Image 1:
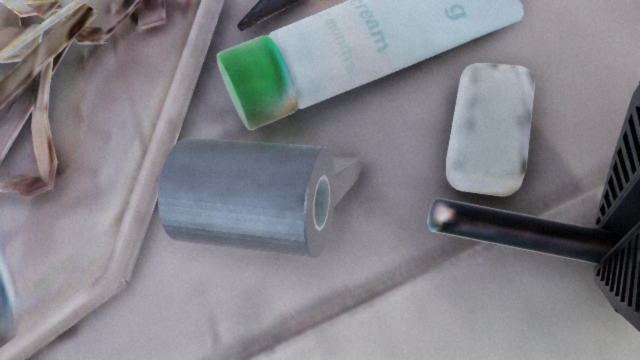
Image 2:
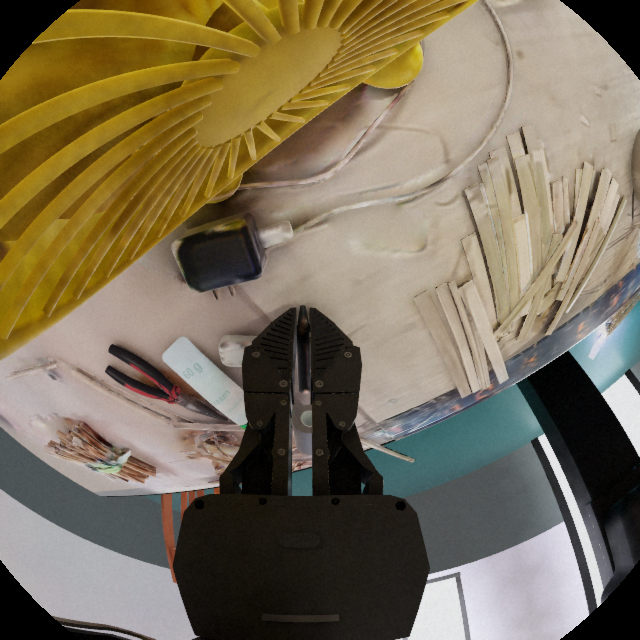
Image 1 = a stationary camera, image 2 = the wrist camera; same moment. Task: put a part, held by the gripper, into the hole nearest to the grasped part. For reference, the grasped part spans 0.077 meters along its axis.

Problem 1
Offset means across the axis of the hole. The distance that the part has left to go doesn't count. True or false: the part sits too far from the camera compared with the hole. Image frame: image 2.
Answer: True

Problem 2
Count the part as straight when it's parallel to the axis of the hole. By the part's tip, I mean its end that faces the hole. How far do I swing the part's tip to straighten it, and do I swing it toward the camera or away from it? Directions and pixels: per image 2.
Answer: 11°, away from the camera

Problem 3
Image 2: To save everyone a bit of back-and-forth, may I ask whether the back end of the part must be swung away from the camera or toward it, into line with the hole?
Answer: Toward

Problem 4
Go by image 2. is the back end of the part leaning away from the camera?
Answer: yes

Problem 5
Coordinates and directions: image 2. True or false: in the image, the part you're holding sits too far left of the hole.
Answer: True

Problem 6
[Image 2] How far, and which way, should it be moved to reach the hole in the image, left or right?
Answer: 3 mm right

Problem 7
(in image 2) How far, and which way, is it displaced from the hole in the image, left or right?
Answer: 3 mm left

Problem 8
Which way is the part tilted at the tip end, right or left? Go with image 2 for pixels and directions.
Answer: Left
